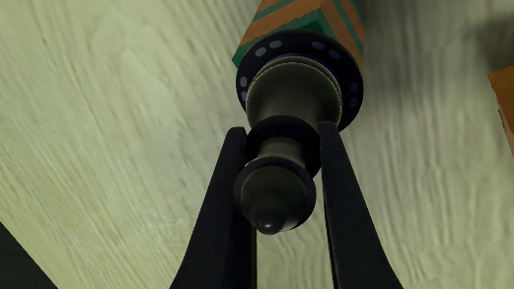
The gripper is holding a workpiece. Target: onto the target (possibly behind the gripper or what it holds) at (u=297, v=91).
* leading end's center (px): (294, 102)
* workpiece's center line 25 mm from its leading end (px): (288, 131)
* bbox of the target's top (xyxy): [235, 32, 364, 142]
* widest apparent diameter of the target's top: 129 px
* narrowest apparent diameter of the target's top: 108 px
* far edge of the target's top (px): (285, 140)
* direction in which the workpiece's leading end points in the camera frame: [0.14, -0.31, 0.94]
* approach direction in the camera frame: [0.20, -0.56, 0.80]
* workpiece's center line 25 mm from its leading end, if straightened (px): (281, 156)
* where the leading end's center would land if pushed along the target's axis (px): (297, 89)
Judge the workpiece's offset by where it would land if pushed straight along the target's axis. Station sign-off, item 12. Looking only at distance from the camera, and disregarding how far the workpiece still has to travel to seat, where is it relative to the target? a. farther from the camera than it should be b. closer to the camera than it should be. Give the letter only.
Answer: b
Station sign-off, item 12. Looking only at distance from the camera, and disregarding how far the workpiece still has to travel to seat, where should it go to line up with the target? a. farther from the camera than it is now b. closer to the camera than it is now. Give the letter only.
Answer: a
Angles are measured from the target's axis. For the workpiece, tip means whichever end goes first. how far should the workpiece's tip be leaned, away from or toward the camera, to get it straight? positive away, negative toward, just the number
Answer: -17.3°
